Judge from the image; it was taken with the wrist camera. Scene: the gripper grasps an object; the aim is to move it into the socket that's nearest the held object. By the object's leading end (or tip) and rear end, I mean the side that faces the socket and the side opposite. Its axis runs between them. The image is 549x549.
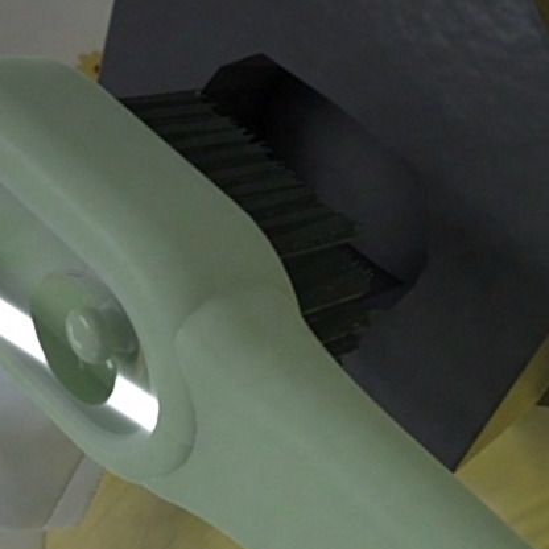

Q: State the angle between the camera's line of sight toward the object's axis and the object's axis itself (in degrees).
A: 49°
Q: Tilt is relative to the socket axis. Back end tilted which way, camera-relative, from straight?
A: Away from the camera.
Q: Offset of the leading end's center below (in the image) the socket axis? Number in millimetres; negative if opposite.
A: 6
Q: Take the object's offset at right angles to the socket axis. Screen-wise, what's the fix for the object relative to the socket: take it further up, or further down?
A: Take it further up on the screen.
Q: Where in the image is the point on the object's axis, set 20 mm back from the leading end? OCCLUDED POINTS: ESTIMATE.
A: (155,253)
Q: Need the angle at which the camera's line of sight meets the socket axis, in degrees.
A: 40°
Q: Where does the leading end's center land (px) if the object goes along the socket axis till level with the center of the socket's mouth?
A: (339,208)
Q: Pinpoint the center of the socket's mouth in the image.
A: (306,184)
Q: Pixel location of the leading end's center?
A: (256,228)
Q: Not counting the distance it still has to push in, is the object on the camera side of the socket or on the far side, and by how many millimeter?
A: On the camera side, 6 mm.
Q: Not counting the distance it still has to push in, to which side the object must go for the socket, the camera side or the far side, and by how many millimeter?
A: To the far side, 6 mm.
